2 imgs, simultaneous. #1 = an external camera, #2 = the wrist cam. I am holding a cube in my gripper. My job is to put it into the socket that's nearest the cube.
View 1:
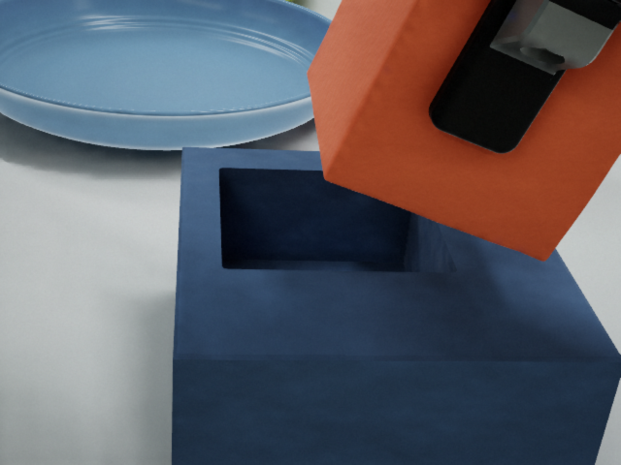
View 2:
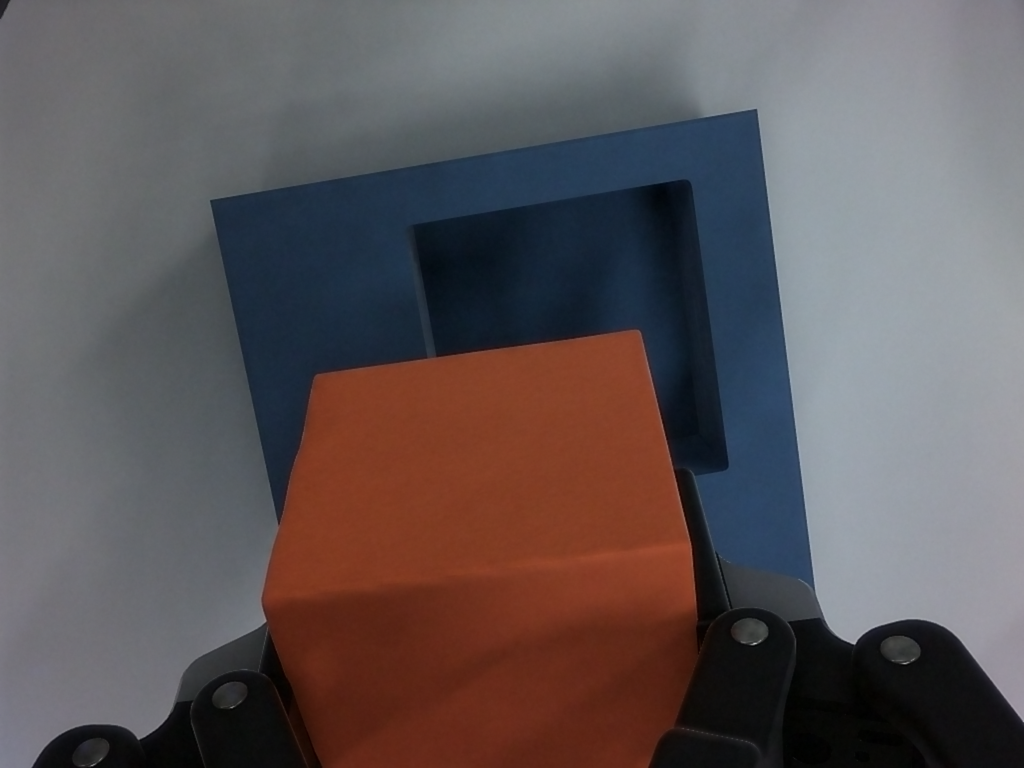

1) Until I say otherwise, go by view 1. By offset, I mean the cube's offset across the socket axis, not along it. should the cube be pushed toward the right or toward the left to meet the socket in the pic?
toward the left
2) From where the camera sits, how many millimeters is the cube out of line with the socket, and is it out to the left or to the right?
22.7 mm, to the right
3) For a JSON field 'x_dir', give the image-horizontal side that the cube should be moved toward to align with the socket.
left
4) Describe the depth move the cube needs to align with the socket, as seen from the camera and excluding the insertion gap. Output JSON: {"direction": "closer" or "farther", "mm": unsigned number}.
{"direction": "farther", "mm": 14.6}
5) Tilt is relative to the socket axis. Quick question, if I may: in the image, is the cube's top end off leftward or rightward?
It is off 21° rightward.
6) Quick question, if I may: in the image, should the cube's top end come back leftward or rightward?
It should come back 21° leftward.
